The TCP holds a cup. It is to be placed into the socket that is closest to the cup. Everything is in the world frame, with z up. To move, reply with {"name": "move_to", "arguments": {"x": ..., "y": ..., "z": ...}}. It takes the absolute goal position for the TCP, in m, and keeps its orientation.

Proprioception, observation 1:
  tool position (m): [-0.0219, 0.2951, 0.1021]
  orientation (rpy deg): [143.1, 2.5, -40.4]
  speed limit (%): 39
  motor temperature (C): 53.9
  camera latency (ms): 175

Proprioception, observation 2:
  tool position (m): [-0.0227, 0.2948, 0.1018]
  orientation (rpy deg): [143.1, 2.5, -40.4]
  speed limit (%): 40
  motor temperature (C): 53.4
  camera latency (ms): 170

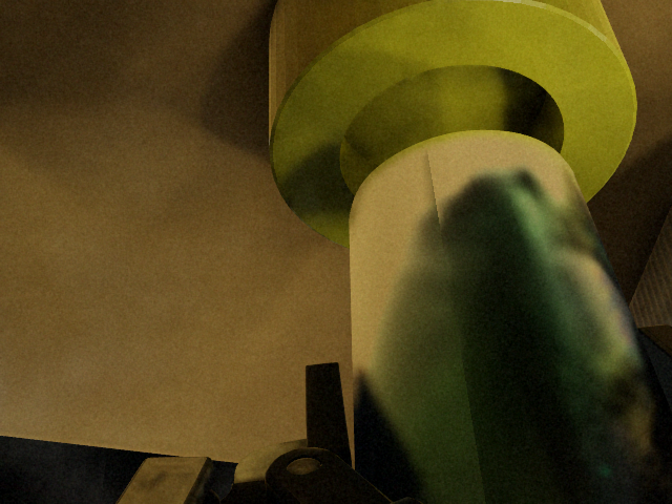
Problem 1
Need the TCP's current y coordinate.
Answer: 0.2948
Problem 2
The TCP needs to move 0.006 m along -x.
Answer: {"name": "move_to", "arguments": {"x": -0.0287, "y": 0.2948, "z": 0.1018}}
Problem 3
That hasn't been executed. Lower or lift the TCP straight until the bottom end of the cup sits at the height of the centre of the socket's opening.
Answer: {"name": "move_to", "arguments": {"x": -0.0227, "y": 0.2948, "z": 0.0830}}
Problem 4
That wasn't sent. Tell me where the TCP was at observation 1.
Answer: [-0.0219, 0.2951, 0.1021]
